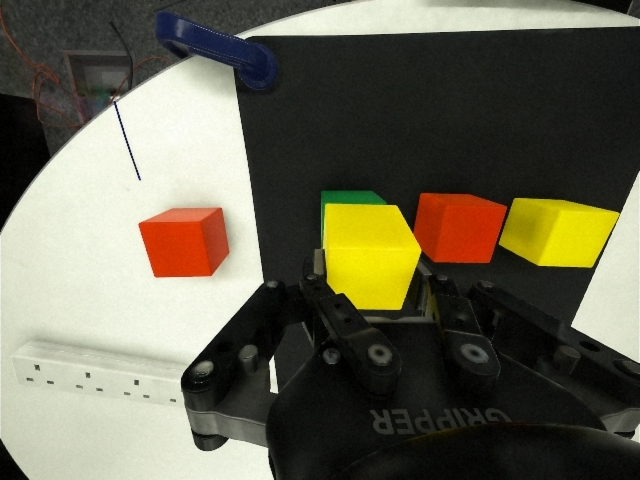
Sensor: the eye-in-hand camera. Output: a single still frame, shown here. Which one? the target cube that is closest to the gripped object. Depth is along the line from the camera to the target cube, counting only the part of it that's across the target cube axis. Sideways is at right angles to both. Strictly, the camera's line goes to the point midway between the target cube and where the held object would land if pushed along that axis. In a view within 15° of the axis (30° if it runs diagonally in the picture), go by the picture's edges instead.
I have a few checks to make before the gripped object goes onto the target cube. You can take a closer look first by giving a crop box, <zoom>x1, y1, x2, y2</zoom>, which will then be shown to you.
<zoom>280, 180, 430, 330</zoom>
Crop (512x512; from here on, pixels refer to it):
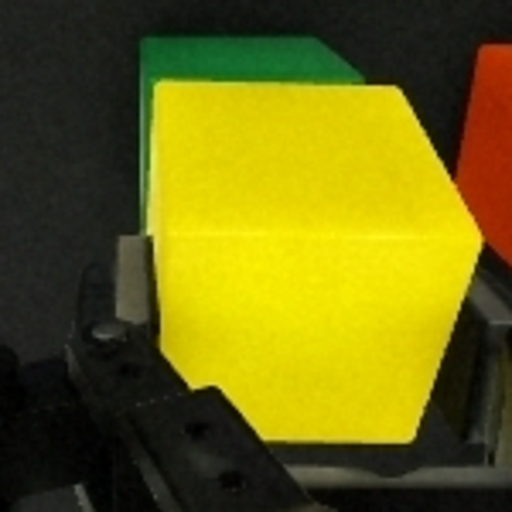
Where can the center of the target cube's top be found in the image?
[250, 180]
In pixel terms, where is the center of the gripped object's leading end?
[263, 182]
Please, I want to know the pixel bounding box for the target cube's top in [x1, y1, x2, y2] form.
[143, 74, 367, 276]
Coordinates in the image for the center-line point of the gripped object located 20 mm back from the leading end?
[277, 240]
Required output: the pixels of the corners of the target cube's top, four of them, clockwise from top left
[144, 75], [367, 74], [346, 274], [143, 276]
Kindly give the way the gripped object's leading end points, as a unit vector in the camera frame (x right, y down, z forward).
[-0.01, -0.59, 0.81]
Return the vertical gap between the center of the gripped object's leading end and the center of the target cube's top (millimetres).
13.6
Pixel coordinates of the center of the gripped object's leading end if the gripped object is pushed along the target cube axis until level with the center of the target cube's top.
[253, 162]
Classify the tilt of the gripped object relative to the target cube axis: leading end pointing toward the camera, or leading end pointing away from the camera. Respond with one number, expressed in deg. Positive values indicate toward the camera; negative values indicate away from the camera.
13
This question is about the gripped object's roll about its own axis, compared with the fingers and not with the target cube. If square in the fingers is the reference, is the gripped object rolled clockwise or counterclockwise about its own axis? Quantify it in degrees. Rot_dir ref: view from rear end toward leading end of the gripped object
1 degree clockwise
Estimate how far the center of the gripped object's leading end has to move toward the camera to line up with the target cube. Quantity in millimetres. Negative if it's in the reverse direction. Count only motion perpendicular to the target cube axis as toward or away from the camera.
-3.8
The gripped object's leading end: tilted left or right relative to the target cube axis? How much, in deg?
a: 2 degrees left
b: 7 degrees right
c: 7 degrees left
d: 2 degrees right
b
